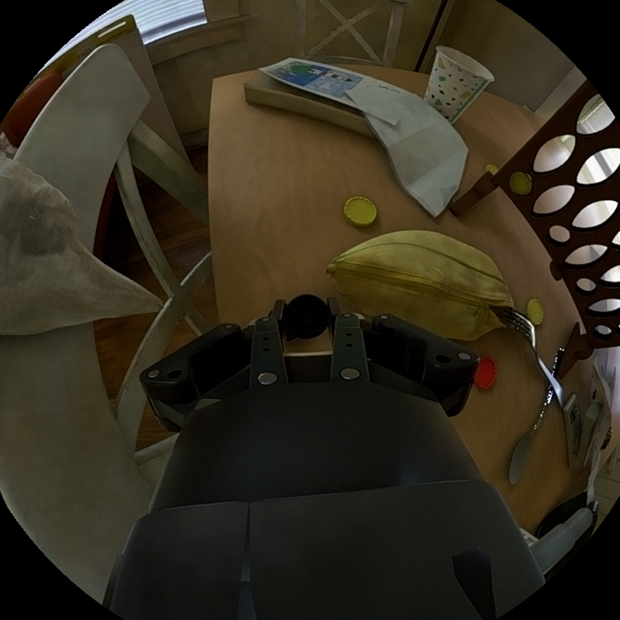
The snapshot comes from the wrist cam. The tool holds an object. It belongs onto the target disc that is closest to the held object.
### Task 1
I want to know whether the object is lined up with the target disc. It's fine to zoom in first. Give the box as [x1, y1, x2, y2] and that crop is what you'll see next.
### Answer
[240, 260, 360, 380]
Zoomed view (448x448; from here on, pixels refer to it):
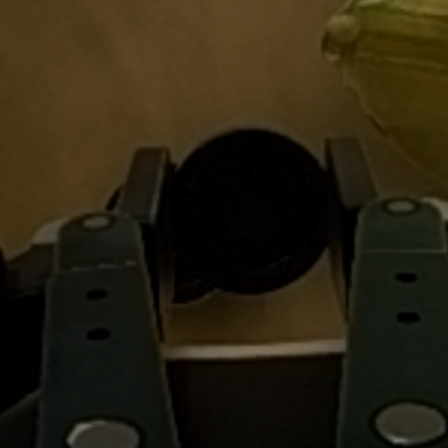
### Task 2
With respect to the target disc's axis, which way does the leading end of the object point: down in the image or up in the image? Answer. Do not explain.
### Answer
up
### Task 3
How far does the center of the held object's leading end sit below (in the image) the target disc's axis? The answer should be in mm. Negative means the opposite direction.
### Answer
-2.6
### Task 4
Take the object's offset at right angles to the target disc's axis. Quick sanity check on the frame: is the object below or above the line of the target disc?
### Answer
Above
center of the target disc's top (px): (171, 233)
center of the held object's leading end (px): (249, 205)
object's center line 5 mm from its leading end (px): (250, 211)
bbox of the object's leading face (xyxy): [167, 124, 330, 283]
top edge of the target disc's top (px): (172, 161)
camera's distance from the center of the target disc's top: 20.3 cm
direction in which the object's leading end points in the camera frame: [-0.06, -0.19, 0.98]
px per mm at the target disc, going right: 4.6
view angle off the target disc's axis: 7°
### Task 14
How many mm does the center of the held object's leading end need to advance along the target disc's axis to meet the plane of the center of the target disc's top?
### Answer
Can't tell exactly from nearly end-on: probably 21 to 42 mm. A side view would settle it.
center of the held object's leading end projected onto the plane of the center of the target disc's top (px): (245, 222)
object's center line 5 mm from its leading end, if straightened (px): (249, 201)
